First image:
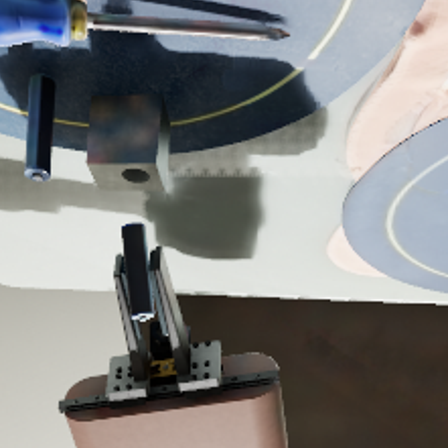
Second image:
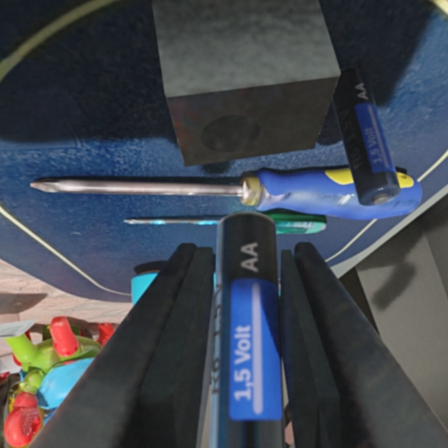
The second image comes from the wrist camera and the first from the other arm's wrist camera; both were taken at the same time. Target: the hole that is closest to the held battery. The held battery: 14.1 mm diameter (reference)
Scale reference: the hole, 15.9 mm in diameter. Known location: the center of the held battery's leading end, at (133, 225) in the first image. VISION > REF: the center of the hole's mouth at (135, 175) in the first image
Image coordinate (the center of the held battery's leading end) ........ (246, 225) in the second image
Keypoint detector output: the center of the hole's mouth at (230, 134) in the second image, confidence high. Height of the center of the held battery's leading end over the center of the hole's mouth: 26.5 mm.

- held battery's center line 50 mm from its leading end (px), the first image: (143, 319)
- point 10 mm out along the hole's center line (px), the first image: (134, 194)
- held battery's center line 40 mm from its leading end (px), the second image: (247, 405)
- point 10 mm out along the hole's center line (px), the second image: (237, 168)
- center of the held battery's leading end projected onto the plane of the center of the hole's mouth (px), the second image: (228, 131)
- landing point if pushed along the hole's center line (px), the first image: (137, 177)
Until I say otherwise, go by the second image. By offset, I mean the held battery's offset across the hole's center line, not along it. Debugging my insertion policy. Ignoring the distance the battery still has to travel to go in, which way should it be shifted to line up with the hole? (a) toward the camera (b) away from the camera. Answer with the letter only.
b
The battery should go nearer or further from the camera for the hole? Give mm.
Further, 1.5 mm.
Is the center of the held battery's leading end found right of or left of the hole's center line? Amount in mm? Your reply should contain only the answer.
left, 0.4 mm
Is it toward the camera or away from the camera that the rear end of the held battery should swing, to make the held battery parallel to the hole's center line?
away
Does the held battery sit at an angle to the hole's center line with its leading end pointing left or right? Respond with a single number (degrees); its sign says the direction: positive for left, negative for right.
-9
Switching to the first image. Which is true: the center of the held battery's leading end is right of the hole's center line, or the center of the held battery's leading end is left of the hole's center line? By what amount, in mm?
right, 0.9 mm
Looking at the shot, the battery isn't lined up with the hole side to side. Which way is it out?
Right
